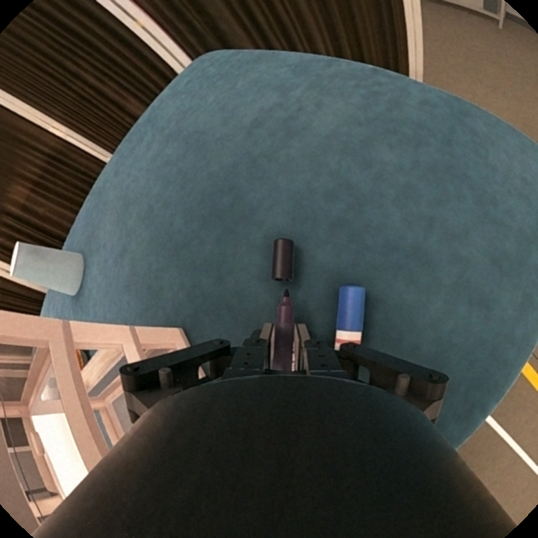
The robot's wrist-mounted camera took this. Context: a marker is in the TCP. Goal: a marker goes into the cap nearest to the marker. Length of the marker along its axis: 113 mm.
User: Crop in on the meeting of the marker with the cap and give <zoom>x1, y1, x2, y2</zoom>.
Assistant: <zoom>240, 250, 340, 350</zoom>
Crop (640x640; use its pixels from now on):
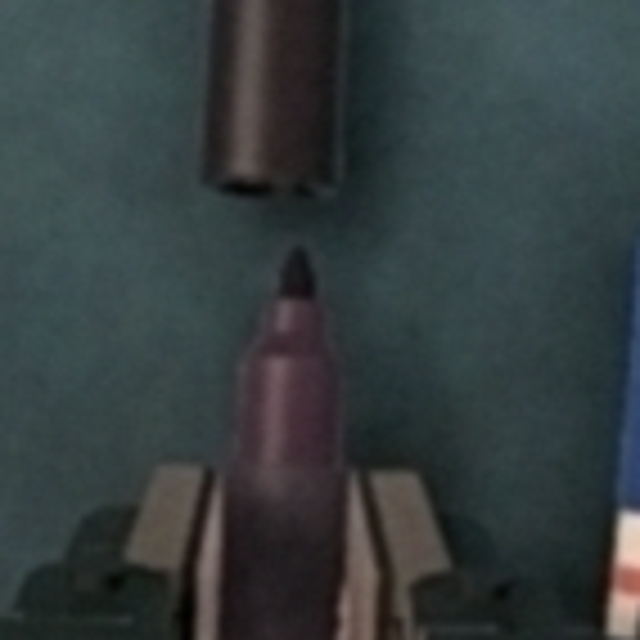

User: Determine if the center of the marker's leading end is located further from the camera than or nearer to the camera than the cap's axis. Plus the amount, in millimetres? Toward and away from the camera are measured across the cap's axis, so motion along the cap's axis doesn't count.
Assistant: Hard to tell from this view: somewhere between 21.0 mm nearer and 6.0 mm nearer. A closer look or another angle would help.

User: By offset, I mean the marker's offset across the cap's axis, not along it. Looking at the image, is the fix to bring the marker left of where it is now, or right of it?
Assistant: The fix is to bring it left.

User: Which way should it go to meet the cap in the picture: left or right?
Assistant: Left

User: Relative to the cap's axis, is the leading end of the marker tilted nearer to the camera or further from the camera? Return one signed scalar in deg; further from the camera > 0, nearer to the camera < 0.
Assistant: +4

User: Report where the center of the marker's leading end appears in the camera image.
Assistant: [298, 248]

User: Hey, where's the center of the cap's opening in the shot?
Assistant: [268, 189]

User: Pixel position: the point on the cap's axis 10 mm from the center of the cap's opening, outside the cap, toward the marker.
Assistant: [264, 269]

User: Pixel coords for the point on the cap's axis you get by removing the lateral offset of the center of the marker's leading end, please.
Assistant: [264, 257]

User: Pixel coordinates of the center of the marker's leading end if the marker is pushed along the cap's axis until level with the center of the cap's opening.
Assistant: [301, 176]
